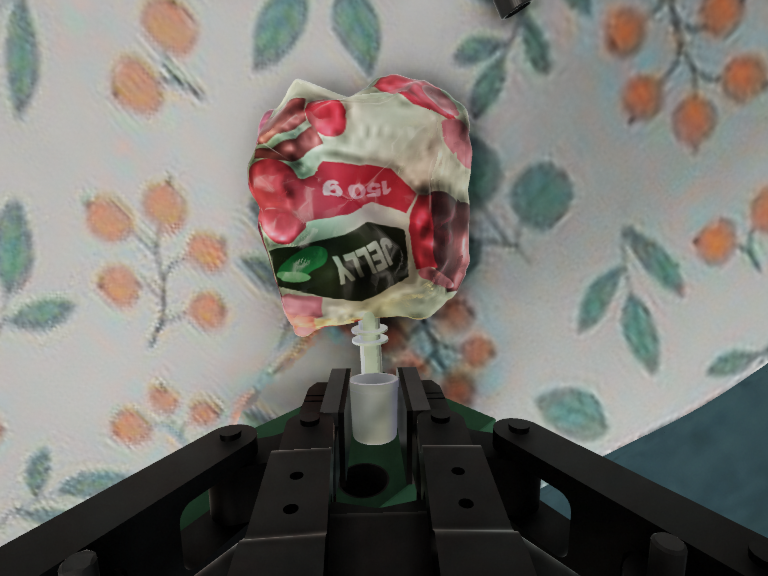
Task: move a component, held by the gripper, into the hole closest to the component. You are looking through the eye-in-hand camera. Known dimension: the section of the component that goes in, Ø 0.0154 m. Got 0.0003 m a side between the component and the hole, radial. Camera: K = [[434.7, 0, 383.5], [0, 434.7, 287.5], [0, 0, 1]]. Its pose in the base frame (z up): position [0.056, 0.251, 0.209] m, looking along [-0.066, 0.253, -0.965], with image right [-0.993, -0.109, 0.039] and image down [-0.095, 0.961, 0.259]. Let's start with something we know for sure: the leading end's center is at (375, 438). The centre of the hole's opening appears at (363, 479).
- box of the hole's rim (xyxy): [339, 464, 387, 496]
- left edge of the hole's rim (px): (339, 481)
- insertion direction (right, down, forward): [0.02, 0.97, 0.26]
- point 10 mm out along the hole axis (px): (362, 453)
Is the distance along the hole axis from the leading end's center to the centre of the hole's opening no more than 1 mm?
no
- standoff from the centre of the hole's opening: 14.7 mm
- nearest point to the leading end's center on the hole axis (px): (362, 441)
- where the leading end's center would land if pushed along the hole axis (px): (376, 475)
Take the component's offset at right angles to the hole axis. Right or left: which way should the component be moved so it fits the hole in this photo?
left
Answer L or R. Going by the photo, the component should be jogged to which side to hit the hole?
L
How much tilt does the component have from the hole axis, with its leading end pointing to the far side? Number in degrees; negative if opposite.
-13
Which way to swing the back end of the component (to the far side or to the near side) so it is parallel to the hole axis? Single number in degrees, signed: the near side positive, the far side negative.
13
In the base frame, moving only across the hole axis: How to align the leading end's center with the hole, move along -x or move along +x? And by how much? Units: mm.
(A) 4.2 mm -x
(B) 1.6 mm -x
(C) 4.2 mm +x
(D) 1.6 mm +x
C
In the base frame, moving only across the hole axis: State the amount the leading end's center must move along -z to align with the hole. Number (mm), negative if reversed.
-1.6
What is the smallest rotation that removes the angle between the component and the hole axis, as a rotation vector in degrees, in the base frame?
[-13, -2, 0]
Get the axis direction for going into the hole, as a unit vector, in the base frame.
[-0.13, 0.99, 0.00]
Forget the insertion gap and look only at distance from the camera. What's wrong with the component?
Too far from the camera.
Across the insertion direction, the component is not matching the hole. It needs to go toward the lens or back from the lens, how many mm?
Toward the lens, 1.6 mm.
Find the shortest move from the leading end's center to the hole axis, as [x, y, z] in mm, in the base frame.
[4.2, 0.6, 1.6]
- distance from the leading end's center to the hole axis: 4.6 mm
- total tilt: 13°
